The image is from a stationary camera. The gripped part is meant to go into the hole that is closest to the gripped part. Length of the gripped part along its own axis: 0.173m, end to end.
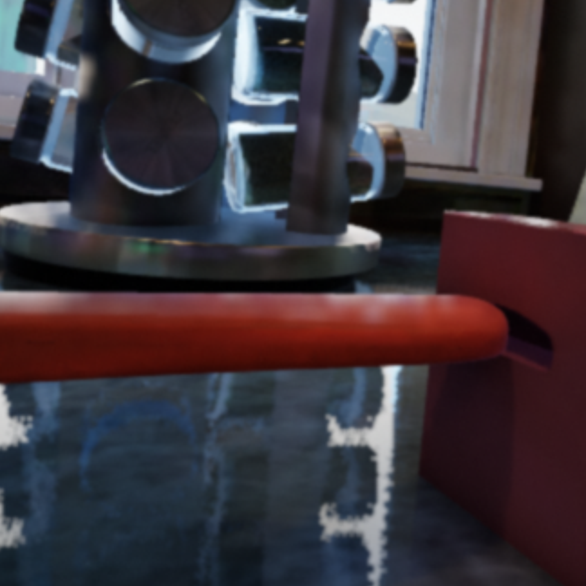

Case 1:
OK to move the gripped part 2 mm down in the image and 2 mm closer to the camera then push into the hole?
Not yet. Tilt the gripped part's back end 2 degrees down in the image and 5 degrees farther from the camera, pivoting on its leading end. Then make that move, and push it straight in.

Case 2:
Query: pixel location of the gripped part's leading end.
(482,319)

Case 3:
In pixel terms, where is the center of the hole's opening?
(498,329)

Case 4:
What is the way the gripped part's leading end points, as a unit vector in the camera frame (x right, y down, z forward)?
[0.76, 0.09, 0.65]

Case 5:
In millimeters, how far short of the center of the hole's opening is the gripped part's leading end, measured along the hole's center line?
1 mm

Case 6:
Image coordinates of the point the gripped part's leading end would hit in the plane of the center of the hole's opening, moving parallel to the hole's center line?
(488,319)

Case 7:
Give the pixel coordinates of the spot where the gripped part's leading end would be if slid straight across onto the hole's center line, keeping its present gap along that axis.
(493,329)

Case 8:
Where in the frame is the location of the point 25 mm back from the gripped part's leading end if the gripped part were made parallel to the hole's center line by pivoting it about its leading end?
(356,330)
